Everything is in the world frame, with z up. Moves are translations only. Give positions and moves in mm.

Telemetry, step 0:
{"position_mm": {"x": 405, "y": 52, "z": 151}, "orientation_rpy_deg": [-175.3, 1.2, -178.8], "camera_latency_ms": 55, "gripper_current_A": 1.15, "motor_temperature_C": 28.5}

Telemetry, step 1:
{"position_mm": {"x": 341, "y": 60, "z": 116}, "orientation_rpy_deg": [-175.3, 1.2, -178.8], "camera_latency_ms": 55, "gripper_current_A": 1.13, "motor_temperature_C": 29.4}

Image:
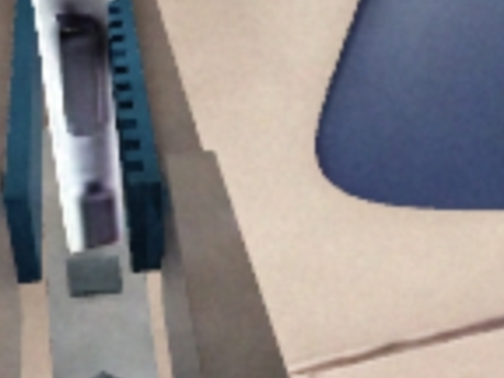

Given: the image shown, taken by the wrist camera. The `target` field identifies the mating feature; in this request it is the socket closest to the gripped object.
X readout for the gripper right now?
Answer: 341
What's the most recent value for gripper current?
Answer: 1.13 A
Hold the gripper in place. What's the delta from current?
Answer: {"x": 0, "y": 0, "z": 0}
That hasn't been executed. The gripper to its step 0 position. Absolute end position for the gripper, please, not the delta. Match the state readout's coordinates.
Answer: {"x": 405, "y": 52, "z": 151}
